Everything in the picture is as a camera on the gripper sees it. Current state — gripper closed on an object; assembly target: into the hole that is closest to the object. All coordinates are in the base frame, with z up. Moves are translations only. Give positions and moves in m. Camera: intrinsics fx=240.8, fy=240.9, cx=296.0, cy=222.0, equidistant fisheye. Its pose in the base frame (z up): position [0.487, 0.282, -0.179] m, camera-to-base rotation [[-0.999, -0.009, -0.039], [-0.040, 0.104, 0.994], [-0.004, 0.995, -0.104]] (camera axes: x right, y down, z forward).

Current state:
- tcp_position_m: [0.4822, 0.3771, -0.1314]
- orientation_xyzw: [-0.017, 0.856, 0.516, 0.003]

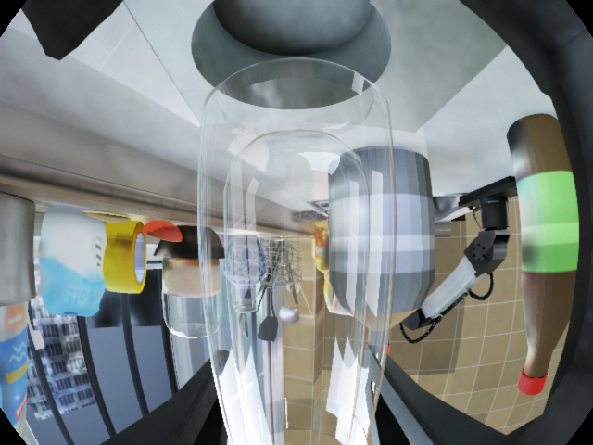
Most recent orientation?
[-0.017, 0.856, 0.516, 0.003]

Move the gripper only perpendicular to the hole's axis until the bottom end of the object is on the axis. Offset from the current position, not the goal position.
[0.0020, -0.0108, 0.0000]
